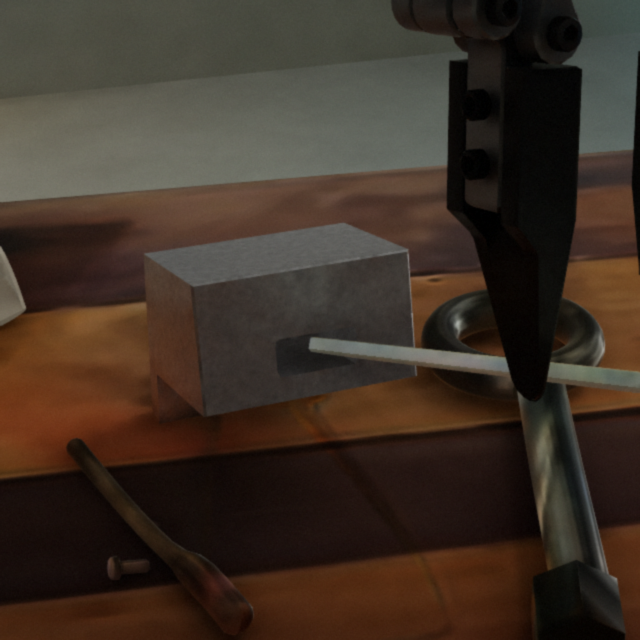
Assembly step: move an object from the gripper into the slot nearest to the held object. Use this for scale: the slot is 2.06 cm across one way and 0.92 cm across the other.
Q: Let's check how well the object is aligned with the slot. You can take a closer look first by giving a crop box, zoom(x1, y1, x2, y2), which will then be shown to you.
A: zoom(270, 250, 500, 480)
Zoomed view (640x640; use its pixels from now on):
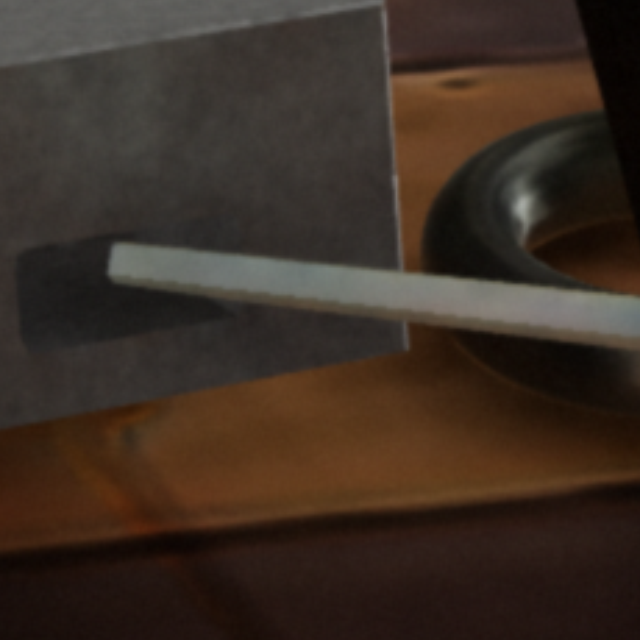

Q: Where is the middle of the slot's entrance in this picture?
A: (131, 283)

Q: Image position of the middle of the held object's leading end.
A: (147, 267)

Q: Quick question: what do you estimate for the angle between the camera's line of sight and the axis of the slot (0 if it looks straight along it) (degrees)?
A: 25

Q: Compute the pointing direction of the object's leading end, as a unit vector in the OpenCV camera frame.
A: [-0.53, -0.05, 0.84]

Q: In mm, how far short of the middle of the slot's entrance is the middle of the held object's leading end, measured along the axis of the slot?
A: 4 mm

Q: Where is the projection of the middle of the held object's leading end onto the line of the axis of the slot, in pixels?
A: (149, 294)

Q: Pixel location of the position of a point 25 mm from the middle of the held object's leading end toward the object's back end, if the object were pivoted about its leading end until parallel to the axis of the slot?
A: (261, 338)

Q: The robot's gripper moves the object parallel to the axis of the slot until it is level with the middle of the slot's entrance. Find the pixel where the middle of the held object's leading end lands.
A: (129, 256)

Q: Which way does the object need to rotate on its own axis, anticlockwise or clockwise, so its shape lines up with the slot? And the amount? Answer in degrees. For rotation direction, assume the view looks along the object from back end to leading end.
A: 19° anticlockwise

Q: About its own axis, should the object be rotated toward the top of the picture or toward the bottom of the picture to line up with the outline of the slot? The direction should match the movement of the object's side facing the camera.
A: Down

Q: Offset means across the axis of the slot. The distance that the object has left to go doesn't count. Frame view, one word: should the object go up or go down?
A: down

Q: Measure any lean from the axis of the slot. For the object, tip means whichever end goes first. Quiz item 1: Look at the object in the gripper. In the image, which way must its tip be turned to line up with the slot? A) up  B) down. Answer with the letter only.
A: A

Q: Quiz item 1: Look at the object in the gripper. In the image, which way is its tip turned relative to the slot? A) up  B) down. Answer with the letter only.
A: B

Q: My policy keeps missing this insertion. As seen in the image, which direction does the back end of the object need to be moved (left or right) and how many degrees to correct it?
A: Left, 11 degrees
